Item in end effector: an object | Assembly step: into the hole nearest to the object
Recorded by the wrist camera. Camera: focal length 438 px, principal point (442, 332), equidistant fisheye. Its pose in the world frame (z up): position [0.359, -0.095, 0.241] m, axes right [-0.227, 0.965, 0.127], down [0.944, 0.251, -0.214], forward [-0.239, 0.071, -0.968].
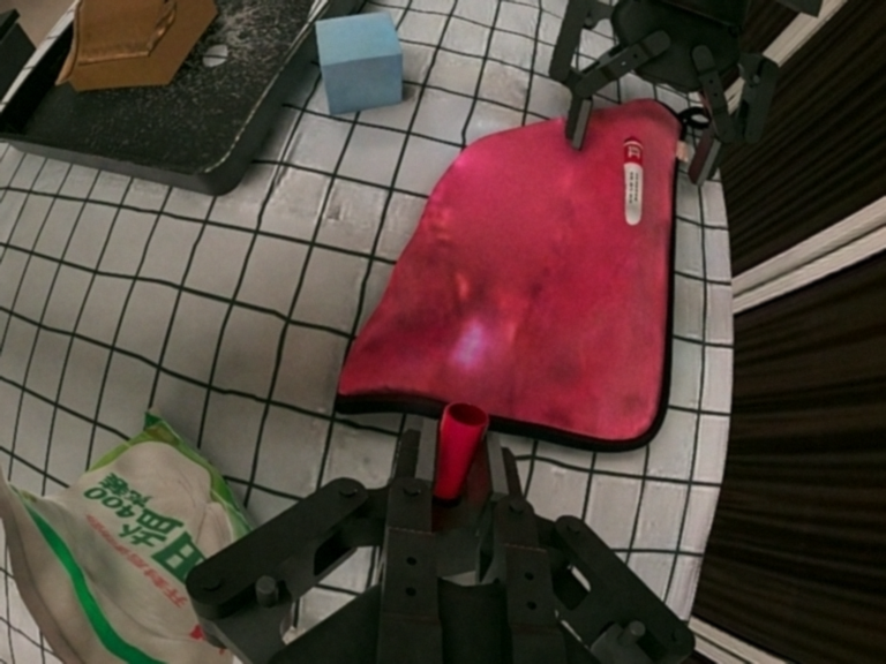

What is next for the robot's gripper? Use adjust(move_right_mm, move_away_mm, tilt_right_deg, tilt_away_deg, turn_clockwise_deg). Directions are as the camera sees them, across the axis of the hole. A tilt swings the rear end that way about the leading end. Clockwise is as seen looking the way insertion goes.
adjust(0.2, -0.2, 1, 7, 0)
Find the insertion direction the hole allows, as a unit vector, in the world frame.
[0.88, 0.00, -0.47]
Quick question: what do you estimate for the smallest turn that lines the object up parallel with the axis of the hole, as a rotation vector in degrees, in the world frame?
[-1, -7, -2]
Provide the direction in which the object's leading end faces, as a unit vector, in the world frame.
[0.82, 0.03, -0.57]
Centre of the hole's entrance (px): (442, 494)
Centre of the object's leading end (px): (444, 488)
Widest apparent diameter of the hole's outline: 41 px
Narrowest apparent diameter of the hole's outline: 23 px
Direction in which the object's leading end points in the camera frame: [-0.23, 0.90, 0.36]
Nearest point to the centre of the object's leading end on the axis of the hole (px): (444, 488)
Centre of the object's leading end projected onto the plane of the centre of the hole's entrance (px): (442, 494)
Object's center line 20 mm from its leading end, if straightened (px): (457, 447)
